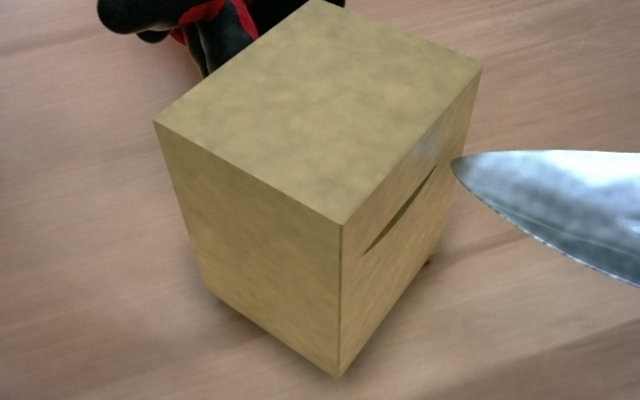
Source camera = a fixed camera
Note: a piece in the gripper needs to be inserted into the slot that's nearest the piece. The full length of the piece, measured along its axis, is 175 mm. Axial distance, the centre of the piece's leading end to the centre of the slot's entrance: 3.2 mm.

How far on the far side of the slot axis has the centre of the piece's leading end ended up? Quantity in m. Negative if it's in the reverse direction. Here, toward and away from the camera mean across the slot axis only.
0.0112
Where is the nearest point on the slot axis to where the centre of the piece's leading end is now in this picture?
(410, 218)
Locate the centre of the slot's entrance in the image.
(400, 212)
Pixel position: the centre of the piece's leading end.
(450, 161)
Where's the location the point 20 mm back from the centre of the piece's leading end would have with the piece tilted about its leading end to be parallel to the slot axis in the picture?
(515, 192)
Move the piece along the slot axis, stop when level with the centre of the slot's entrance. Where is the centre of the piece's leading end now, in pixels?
(440, 157)
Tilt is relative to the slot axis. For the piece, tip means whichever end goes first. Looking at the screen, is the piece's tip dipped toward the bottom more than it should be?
Yes
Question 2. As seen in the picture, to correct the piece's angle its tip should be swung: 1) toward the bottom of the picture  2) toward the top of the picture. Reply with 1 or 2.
2
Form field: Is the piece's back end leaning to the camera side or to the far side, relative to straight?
The back end leans 3.6° to the camera side.
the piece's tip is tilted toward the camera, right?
no
